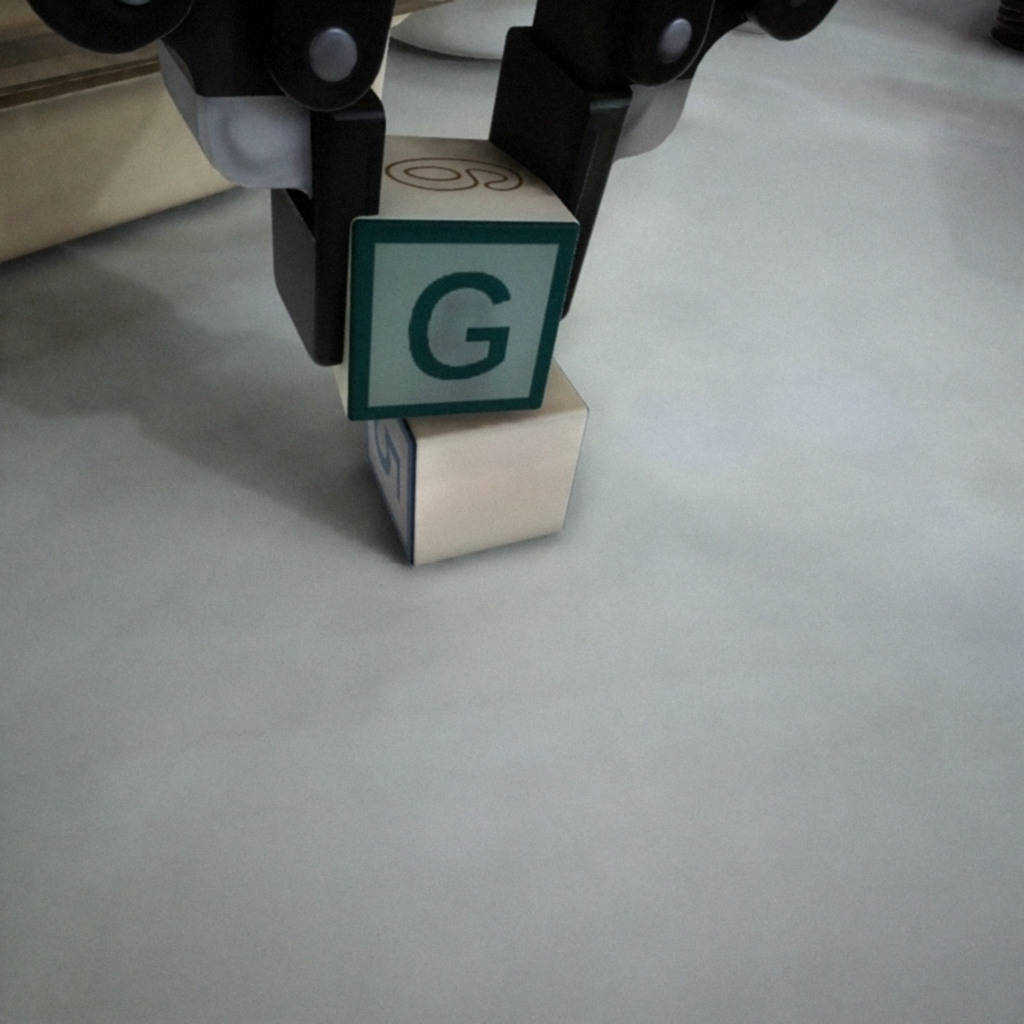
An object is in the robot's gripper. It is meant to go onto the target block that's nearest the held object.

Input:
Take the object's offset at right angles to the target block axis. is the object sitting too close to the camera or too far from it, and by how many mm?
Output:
too close to the camera, 3.6 mm
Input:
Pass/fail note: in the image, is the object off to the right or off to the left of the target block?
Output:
Off to the left
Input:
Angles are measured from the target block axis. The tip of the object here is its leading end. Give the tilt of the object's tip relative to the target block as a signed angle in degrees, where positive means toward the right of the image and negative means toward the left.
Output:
-3°
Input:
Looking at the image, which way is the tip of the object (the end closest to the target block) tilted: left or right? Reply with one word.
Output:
left
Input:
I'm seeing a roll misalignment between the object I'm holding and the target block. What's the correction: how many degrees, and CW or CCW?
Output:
5° CCW
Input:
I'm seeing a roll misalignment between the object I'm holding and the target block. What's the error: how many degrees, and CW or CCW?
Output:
5° CW
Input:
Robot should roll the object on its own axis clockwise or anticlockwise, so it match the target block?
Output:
anticlockwise
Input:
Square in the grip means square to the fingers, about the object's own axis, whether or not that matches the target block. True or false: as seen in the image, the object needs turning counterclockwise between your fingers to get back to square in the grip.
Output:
True
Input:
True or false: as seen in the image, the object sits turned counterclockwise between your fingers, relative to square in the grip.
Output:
False
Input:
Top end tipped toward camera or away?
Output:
away
